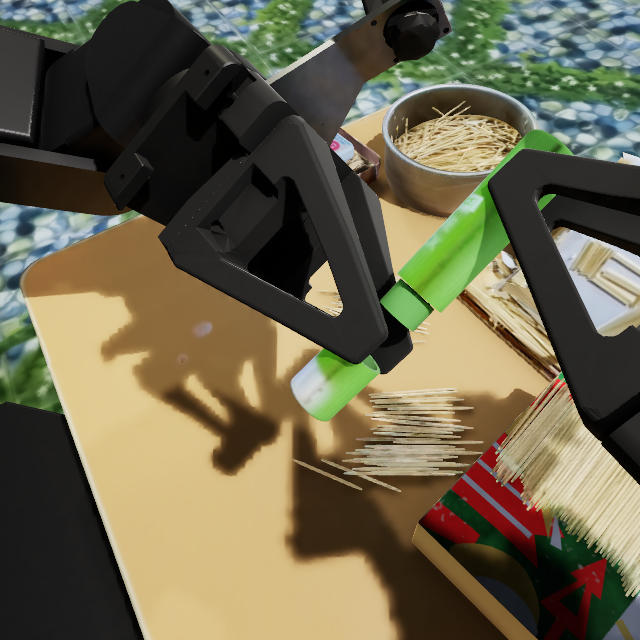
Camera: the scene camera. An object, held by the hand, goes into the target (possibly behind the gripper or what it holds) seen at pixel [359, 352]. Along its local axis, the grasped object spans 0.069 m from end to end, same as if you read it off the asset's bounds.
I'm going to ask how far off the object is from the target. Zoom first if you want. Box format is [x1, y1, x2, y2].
[280, 180, 540, 440]
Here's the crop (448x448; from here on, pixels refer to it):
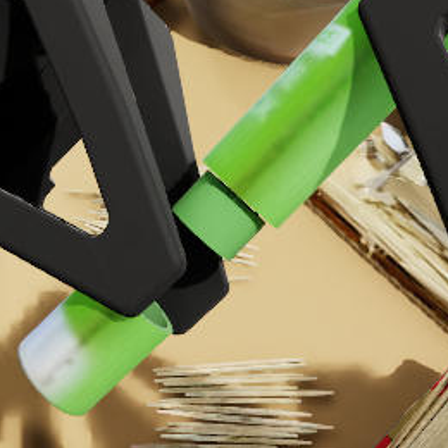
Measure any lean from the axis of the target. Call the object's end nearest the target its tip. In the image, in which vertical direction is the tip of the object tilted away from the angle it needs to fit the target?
Down
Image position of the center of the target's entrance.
(137, 296)
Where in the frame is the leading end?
(200, 234)
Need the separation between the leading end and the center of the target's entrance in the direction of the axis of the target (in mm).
17 mm
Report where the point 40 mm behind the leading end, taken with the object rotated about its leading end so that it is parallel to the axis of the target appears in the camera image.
(362, 78)
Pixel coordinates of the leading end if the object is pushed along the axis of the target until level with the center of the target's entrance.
(136, 296)
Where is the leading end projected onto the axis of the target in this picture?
(201, 235)
